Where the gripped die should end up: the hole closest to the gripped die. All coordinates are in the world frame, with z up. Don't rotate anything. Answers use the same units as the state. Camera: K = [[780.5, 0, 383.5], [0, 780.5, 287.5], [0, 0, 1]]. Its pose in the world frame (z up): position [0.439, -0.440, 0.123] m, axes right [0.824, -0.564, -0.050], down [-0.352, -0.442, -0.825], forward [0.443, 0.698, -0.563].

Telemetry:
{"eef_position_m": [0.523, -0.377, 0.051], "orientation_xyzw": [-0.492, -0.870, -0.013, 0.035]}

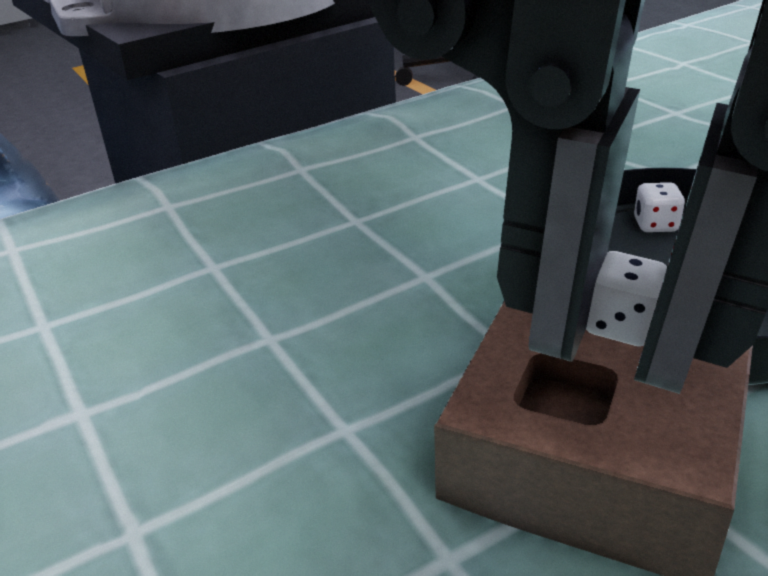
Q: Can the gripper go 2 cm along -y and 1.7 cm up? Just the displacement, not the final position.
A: [0.000, -0.020, 0.017]

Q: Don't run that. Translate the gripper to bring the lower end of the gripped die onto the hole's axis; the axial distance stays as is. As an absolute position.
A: [0.522, -0.368, 0.051]

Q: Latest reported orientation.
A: [-0.492, -0.870, -0.013, 0.035]
